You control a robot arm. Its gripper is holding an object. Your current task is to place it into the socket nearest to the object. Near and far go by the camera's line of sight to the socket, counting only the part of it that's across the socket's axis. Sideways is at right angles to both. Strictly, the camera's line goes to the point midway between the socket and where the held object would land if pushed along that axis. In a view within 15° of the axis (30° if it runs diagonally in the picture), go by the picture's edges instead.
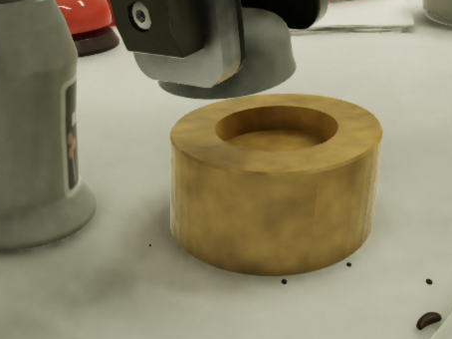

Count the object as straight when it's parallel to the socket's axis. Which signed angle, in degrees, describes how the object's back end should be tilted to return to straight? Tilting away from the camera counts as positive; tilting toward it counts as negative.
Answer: +5.0°
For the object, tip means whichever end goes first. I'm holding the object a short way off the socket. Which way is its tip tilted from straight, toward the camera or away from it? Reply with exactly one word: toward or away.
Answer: away
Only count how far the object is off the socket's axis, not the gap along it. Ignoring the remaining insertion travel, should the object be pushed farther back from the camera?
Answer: Yes.
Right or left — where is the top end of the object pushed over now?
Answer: It is pushed over to the left.
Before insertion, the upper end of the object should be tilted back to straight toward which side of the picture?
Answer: Right
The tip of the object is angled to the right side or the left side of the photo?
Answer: It is angled to the right side.
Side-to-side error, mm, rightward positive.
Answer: -11.5 mm
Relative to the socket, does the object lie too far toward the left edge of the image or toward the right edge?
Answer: It lies too far toward the left edge.
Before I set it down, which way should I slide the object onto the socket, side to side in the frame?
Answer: Right
